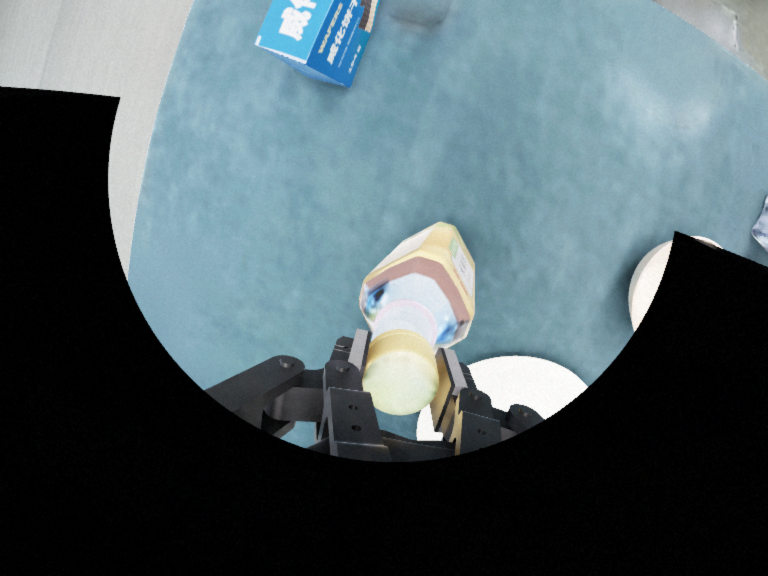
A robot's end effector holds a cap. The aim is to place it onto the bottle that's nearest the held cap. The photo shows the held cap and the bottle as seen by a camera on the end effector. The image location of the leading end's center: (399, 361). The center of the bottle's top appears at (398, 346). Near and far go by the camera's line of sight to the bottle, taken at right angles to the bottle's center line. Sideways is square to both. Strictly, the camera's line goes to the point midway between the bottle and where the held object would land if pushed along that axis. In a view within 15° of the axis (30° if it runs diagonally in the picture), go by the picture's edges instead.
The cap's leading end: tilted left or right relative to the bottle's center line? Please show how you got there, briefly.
Leading end at (399, 361)
20 mm back along its center line: (400, 383)
If it were straight, that would be at (389, 382)
The difference has a component of 9.9 px right
At about 2.45 px/mm, that's 9.9 / 2.45 = 4.0 mm
Its back end leans asin(4.0 / 20) = 12° that way, so its leading end points left
Answer: Left
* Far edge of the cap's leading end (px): (386, 389)
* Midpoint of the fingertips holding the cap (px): (400, 364)
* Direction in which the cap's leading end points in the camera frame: [0.02, -0.29, 0.96]
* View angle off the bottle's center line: 27 deg
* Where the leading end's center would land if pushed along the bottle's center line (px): (404, 349)
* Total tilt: 12 deg
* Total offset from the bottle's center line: 3.5 mm
